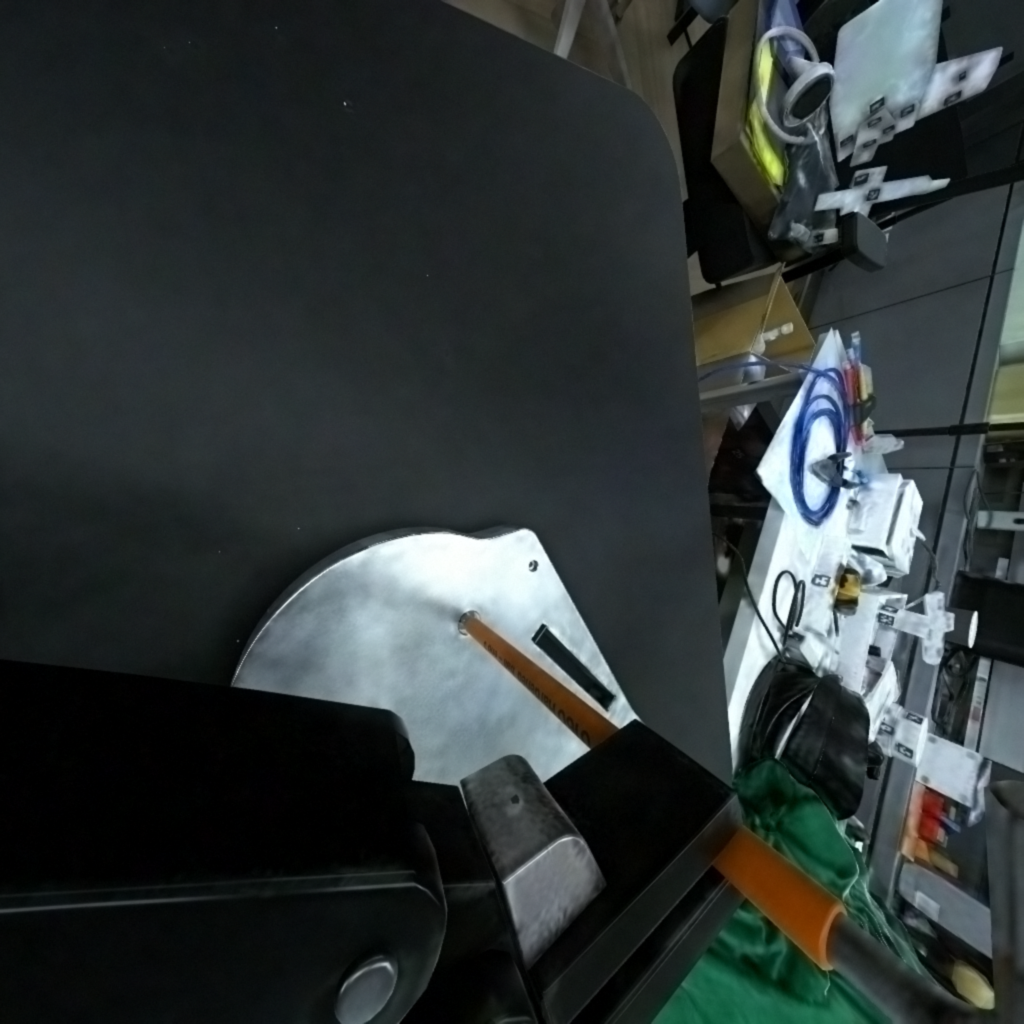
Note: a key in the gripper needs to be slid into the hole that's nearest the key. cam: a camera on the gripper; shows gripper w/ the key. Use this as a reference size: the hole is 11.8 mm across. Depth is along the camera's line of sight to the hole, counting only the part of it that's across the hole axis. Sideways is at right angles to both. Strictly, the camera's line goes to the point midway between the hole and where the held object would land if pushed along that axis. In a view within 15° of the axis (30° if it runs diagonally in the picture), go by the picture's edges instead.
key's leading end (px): [464, 618]
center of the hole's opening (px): [469, 623]
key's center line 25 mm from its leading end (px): [483, 634]
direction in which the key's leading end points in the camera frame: [-0.46, 0.00, 0.89]
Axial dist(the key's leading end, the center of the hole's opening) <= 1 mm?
yes
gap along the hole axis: 0.6 mm
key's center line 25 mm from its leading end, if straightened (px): [488, 638]
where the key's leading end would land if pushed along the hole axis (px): [464, 618]
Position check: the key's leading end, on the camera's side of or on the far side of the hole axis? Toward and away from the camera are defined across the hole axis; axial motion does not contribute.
camera's side
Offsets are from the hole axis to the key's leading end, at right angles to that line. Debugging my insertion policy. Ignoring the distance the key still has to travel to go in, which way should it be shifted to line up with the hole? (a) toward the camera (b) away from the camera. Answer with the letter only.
b
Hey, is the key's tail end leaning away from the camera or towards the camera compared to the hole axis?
towards
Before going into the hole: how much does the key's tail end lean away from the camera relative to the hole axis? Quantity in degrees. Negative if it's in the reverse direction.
-7
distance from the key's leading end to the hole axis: 4.3 mm
